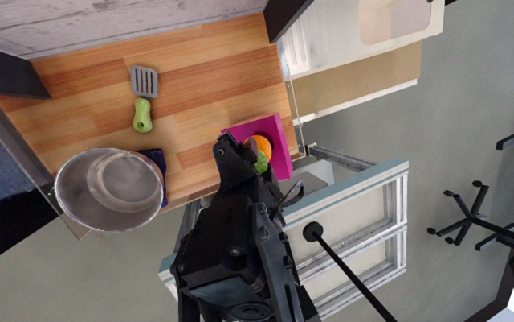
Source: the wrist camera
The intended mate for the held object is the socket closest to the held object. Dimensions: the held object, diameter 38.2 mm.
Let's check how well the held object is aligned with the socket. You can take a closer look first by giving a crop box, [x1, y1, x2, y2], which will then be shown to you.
[190, 90, 290, 190]
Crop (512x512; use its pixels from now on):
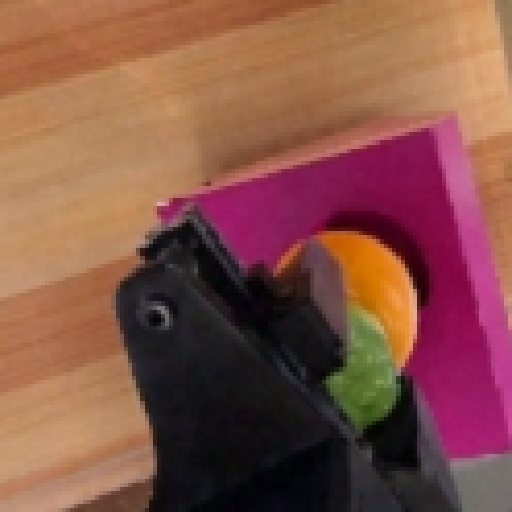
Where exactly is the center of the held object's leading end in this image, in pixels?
[342, 297]
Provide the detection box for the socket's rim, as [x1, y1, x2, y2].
[291, 209, 429, 349]
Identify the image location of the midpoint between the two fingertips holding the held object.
[336, 344]
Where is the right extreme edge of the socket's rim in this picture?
[431, 287]
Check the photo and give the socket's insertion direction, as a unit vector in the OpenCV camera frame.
[0.28, -0.36, 0.89]
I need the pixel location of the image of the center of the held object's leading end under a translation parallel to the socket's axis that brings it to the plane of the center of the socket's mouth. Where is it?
[357, 281]
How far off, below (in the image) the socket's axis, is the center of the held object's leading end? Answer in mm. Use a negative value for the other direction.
0
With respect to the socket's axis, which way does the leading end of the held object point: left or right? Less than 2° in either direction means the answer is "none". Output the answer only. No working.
left
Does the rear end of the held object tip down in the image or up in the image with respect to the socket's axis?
down
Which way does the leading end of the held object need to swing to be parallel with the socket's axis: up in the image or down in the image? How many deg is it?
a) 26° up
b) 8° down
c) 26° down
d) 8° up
b
